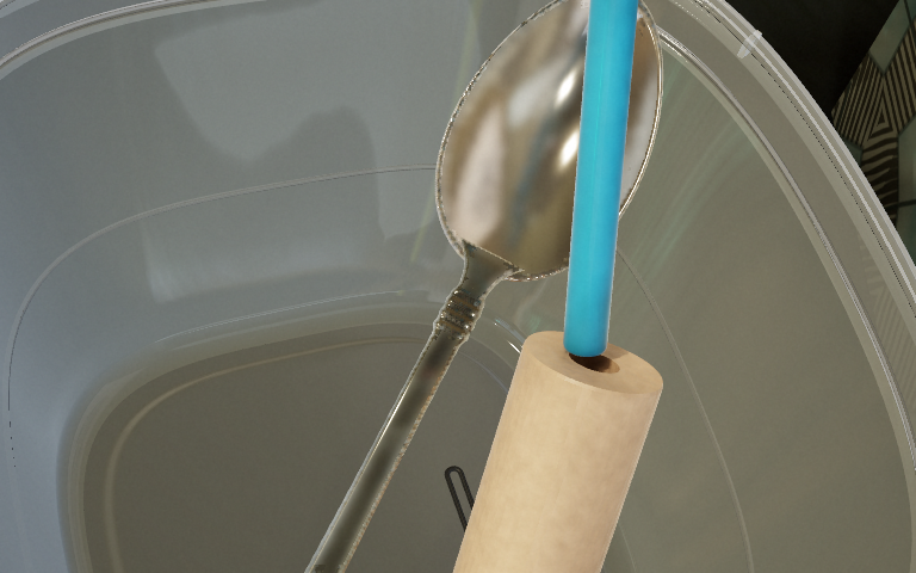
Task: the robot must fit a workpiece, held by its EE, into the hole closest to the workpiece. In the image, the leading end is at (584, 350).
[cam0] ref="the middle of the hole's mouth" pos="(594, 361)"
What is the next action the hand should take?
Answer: Tilt the workpiece's tail end 12° right and 7° away from the camera, pivoting on its leading end. Shift the workpiece 2 mm right and 1 mm toward the camera. Then push it straight in.
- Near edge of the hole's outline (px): (591, 369)
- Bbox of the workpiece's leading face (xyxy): [562, 340, 606, 360]
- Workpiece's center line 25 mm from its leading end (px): (596, 205)
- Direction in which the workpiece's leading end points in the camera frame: [-0.05, 0.92, 0.39]
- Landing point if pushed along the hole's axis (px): (582, 355)
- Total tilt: 14°
